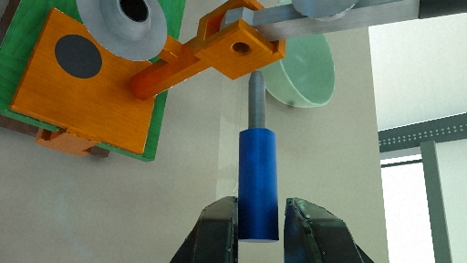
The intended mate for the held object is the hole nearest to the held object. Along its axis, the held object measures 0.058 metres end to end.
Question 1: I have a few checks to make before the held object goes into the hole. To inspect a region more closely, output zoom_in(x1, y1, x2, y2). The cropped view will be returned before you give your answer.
zoom_in(170, 40, 310, 180)
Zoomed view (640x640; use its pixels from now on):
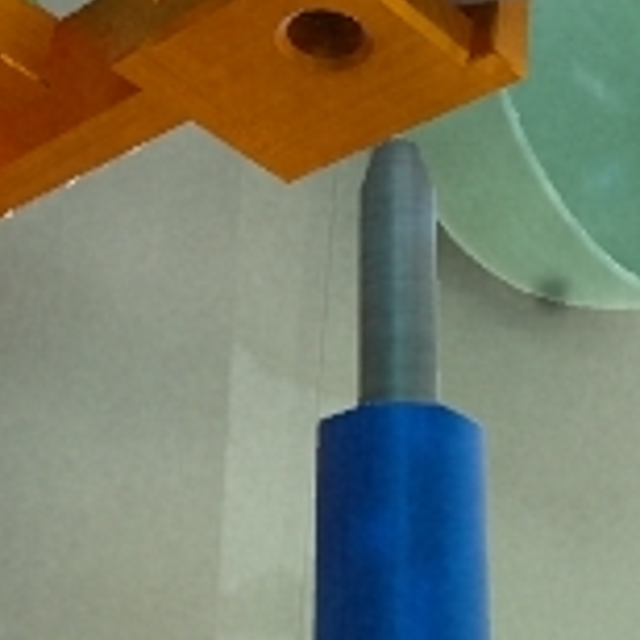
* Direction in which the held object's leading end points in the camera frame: [0.02, -0.92, 0.39]
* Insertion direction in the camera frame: [0.11, -0.92, 0.38]
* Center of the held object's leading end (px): (396, 148)
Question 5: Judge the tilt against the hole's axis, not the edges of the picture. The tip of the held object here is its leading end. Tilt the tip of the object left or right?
Right
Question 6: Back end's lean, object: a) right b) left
a
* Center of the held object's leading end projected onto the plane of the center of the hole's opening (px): (407, 43)
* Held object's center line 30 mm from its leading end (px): (398, 505)
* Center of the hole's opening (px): (324, 40)
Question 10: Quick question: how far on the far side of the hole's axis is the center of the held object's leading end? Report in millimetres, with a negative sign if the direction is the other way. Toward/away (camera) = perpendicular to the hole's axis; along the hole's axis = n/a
-0.7
